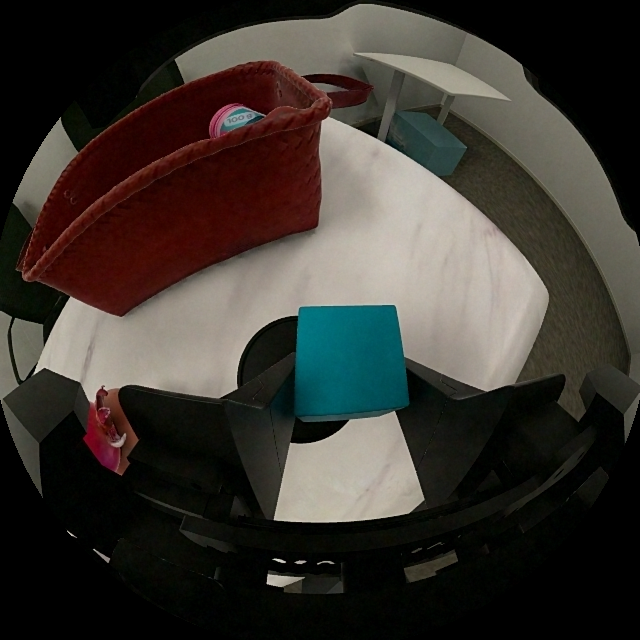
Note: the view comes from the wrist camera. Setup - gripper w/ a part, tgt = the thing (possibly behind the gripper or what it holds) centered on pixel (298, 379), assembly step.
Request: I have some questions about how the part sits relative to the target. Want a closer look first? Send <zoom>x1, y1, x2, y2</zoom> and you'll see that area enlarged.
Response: <zoom>140, 180, 500, 540</zoom>
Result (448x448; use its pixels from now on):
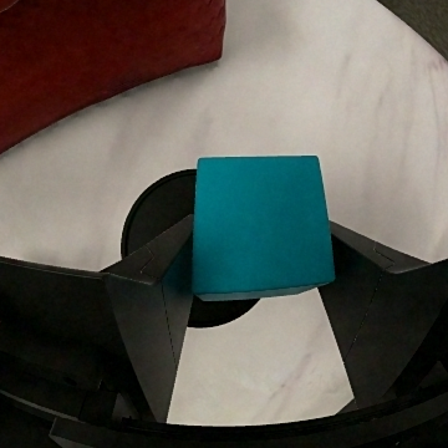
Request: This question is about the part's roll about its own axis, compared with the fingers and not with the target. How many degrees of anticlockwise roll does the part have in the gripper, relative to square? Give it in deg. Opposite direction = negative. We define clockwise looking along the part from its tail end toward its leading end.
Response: 0
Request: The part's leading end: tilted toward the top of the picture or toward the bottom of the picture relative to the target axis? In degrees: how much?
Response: Down, 16°
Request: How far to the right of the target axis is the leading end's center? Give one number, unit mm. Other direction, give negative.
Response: 25.0
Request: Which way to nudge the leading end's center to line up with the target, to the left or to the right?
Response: Left
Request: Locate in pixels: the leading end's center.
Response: (251, 249)
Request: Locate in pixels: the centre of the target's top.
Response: (197, 247)
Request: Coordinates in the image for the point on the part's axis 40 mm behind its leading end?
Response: (267, 216)
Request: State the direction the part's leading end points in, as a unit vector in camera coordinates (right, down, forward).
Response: [-0.03, 0.48, 0.87]
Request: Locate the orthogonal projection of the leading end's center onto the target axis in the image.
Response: (191, 249)
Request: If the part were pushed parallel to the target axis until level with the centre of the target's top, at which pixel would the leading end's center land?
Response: (244, 247)
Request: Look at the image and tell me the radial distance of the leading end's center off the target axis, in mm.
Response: 25.0 mm
